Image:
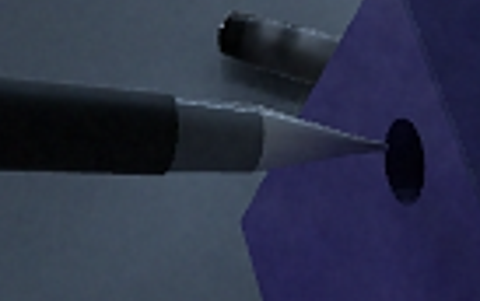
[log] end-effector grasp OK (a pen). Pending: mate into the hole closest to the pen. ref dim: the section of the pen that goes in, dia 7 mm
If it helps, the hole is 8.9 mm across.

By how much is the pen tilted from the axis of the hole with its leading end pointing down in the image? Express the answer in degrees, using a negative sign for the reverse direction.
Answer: 7
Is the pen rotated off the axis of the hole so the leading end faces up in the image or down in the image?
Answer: Down
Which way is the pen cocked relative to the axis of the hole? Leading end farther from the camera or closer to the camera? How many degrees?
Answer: 0 degrees
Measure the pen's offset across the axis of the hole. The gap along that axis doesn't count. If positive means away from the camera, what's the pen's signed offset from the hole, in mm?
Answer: +3 mm
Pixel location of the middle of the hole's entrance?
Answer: (404, 161)
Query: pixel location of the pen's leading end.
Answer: (387, 147)
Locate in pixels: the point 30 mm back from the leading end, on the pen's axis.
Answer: (103, 129)
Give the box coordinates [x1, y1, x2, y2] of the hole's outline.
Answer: [384, 118, 425, 205]
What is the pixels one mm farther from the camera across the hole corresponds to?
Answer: 4.5
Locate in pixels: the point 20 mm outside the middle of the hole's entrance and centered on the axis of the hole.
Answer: (219, 177)
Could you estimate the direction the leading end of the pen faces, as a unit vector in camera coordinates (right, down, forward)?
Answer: [0.89, 0.09, 0.44]
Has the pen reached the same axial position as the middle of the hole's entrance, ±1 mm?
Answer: Yes
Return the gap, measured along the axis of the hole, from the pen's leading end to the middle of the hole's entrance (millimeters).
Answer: 0 mm
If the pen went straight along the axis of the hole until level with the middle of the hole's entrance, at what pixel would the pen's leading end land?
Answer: (390, 147)
